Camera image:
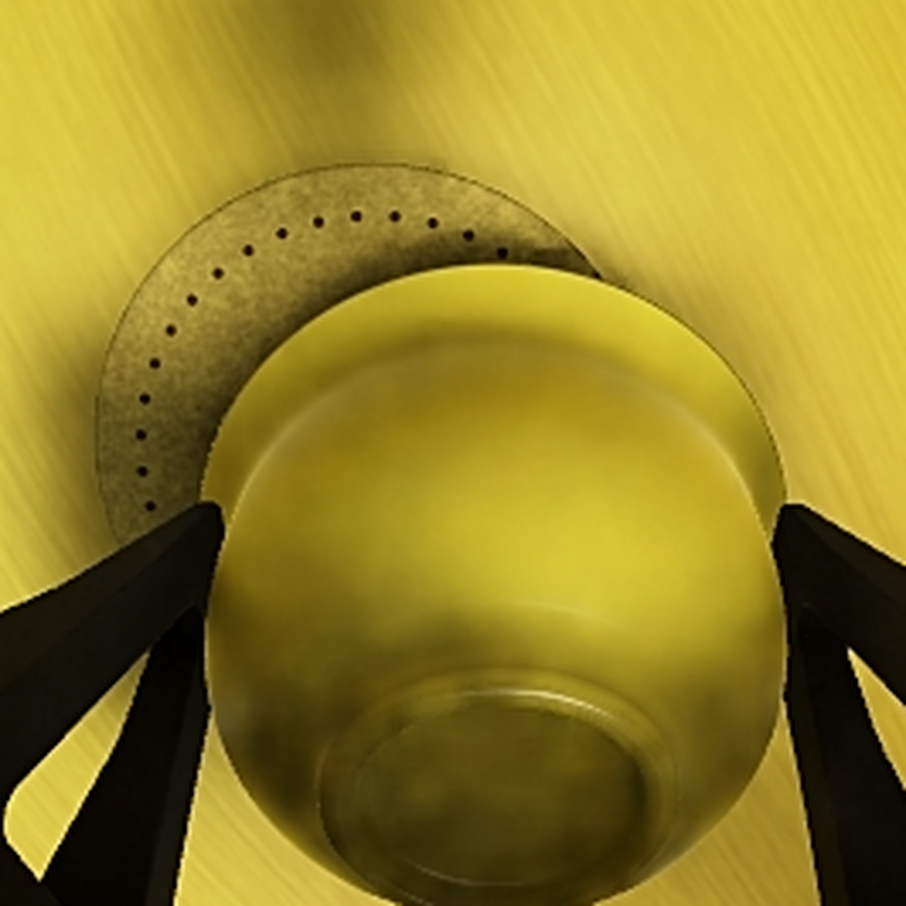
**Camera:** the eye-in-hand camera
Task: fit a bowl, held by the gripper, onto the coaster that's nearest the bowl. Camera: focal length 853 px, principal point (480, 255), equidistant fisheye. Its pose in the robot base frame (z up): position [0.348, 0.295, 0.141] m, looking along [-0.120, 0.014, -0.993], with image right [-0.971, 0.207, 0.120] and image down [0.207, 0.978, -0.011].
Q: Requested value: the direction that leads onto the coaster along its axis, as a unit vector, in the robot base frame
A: [0.00, 0.00, -1.00]
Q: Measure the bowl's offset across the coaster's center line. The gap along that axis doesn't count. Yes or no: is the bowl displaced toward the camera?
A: No
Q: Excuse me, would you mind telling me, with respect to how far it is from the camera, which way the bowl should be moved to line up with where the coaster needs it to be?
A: Nearer the camera
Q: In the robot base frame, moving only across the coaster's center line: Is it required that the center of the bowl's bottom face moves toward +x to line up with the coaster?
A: Yes
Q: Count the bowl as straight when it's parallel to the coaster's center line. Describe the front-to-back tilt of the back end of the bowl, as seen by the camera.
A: Leaning away from the camera
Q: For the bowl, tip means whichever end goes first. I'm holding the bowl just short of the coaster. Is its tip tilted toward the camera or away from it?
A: Toward the camera.
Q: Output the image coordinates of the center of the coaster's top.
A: (375, 457)
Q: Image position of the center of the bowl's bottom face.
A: (494, 560)
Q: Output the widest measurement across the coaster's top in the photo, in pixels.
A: 566 px
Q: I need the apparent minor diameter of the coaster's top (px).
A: 548 px
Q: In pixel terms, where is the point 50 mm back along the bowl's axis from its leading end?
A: (493, 775)
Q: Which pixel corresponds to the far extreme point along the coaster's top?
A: (440, 707)
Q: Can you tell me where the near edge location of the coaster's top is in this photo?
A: (311, 166)
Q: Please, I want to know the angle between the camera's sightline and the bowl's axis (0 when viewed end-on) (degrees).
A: 26°
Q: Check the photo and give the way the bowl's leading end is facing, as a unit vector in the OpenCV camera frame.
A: [0.02, -0.10, 0.99]
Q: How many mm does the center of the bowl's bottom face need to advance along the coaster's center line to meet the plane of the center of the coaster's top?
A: Can't tell exactly from nearly end-on: about 11 to 26 mm. A look from the side would settle it.
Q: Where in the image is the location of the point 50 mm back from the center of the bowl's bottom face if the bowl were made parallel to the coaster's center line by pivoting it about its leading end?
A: (564, 727)
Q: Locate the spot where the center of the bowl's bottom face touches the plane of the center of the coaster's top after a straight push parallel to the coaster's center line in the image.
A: (483, 533)
